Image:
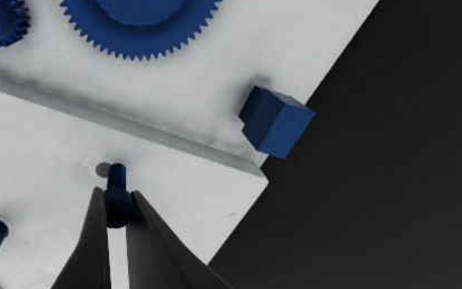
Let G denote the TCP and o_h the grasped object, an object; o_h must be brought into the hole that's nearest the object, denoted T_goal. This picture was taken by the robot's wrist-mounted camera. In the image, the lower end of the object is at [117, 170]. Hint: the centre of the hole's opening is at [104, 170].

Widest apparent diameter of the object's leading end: 18 px
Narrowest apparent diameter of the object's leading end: 15 px
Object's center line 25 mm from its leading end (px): [115, 208]
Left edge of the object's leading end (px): [108, 169]
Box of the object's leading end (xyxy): [108, 162, 126, 177]
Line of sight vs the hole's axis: 38.7°
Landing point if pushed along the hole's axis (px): [117, 167]
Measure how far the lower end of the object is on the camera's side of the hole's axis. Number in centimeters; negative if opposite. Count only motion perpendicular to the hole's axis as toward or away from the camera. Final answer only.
+0.23
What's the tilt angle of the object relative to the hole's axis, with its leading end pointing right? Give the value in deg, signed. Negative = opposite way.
-0.3
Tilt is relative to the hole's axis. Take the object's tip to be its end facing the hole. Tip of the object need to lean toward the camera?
Yes
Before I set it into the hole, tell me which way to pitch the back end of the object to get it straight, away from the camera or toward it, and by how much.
Away from the camera by 4.7°
